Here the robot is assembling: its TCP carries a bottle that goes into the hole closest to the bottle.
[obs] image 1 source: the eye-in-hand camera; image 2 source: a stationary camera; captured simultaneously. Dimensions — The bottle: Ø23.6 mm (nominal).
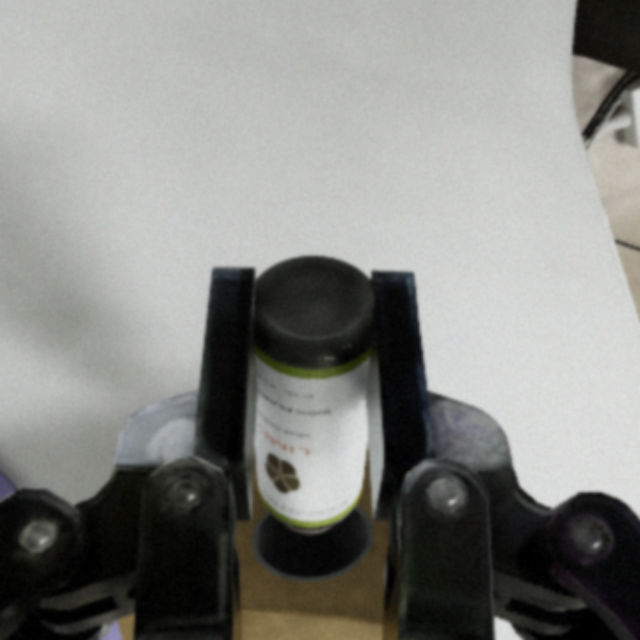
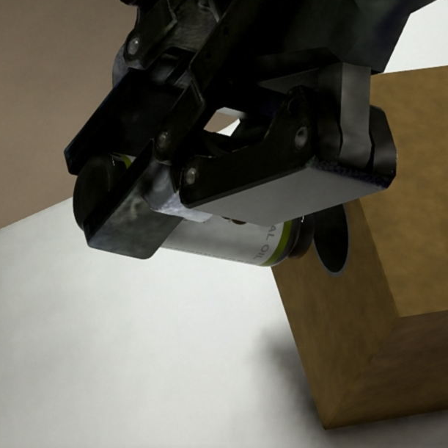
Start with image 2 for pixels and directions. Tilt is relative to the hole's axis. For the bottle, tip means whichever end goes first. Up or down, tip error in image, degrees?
Down 15.9°

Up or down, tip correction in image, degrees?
Up 15.9°

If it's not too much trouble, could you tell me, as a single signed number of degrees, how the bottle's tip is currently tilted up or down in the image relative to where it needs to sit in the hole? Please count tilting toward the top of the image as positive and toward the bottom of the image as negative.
-15.9°

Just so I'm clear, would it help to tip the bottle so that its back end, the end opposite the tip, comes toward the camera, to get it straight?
No

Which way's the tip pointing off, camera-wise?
Away from the camera.
